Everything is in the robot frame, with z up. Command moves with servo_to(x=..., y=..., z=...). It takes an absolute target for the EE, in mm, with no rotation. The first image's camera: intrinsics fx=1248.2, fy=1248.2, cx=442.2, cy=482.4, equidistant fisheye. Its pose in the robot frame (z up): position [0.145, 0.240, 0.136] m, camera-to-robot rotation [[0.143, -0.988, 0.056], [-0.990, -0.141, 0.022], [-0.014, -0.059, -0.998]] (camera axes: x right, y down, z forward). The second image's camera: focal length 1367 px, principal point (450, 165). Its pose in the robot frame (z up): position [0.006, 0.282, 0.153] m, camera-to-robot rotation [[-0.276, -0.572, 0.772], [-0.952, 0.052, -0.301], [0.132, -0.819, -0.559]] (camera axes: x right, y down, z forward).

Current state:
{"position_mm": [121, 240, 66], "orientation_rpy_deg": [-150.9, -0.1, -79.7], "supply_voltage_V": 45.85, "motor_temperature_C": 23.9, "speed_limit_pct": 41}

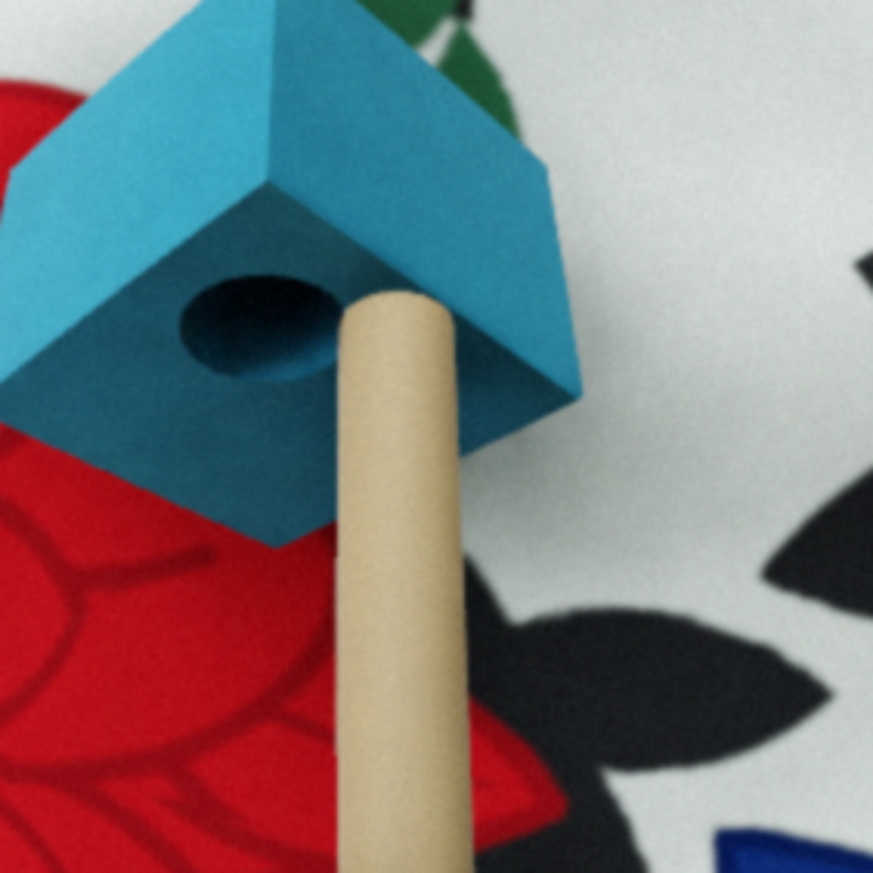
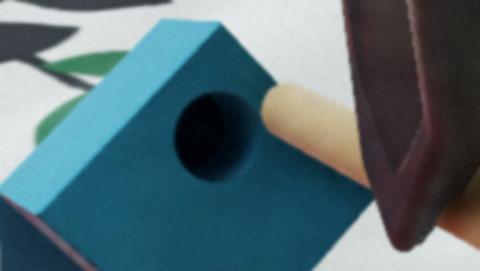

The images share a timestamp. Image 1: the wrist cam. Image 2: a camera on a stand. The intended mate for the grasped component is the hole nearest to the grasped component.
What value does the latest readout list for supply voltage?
45.85 V
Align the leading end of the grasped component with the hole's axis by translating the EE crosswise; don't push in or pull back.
servo_to(x=118, y=249, z=64)
